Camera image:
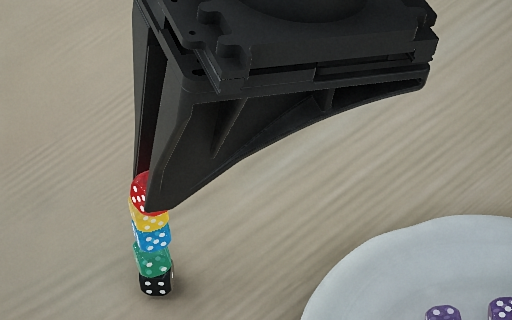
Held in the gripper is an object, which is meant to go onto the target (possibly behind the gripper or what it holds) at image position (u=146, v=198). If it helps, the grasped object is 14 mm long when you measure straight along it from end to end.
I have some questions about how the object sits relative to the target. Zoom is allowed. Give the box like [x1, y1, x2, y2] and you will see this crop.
[110, 170, 210, 270]
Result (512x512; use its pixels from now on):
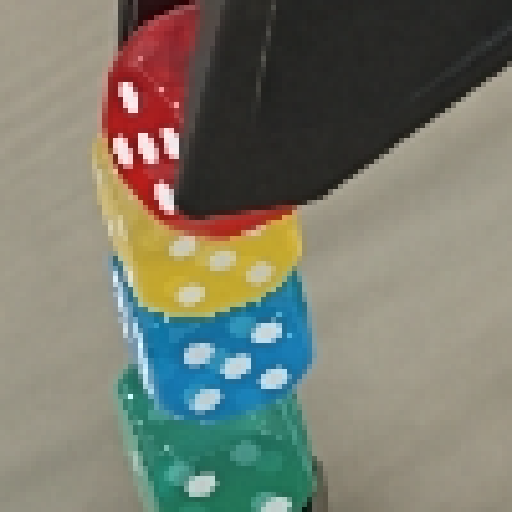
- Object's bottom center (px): [211, 181]

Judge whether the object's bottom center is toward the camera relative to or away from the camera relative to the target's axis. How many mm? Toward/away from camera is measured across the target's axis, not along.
Toward, 6 mm
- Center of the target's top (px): [186, 144]
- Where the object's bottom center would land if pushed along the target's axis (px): [214, 197]
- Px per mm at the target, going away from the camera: 9.1
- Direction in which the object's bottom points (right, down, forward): [-0.15, 0.75, 0.65]

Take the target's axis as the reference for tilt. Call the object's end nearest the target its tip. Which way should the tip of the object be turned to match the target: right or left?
Right

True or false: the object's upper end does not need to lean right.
true
